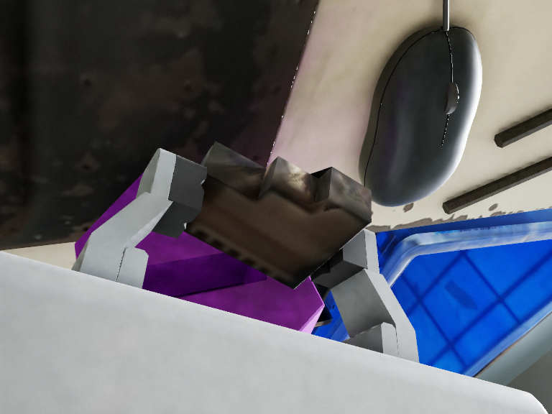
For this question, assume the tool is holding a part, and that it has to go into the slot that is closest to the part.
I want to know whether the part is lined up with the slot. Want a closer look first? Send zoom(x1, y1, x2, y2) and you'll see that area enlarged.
zoom(100, 60, 420, 380)
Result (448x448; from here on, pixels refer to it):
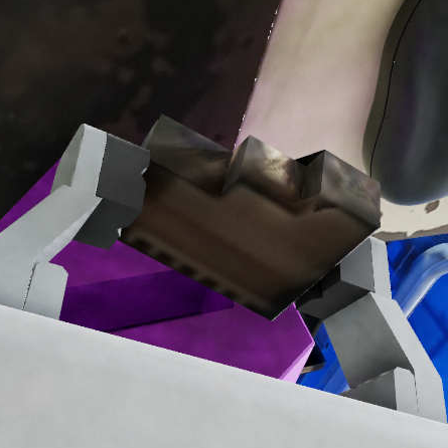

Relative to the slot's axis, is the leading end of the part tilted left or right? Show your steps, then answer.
Leading end at (193, 255)
30 mm back along its center line: (258, 178)
If it were straight, that would be at (215, 163)
The difference has a component of 44.8 px right
At about 4.62 px/mm, that's 44.8 / 4.62 = 9.7 mm
Its rear end leans asin(9.7 / 30) = 19° that way, so its leading end points left
=> left

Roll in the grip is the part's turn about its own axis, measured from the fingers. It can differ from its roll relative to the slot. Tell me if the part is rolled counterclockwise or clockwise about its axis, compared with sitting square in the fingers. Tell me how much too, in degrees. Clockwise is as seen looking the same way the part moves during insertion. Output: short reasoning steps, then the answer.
Across its leading end, its midline runs from (104, 207) to (275, 299)
Square in the fingers, that would run from (99, 223) to (276, 283)
So it's rolled about 13° clockwise
=> clockwise, 13 degrees

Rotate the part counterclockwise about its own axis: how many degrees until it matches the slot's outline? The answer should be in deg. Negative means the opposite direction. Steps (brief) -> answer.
Across its leading end, its midline runs from (104, 207) to (275, 299)
Matched to the slot, that would run from (101, 251) to (269, 258)
So it's rolled about 32° clockwise
=> 32

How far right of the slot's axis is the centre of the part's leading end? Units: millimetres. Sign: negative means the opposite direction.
10.4

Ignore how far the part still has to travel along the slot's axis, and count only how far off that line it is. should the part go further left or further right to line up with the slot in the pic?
further left

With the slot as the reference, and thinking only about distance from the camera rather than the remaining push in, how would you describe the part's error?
Closer to the camera than the target

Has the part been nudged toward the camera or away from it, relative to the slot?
Toward it

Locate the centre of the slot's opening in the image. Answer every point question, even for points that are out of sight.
(142, 299)

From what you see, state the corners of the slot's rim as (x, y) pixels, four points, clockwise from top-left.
(43, 291), (215, 262), (235, 307), (56, 343)

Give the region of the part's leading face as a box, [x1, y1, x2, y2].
[93, 186, 279, 323]

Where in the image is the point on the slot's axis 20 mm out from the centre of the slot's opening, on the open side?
(151, 252)

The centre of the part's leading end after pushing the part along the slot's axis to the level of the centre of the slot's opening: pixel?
(175, 324)

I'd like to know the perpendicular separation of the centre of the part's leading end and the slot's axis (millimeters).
12.2 mm
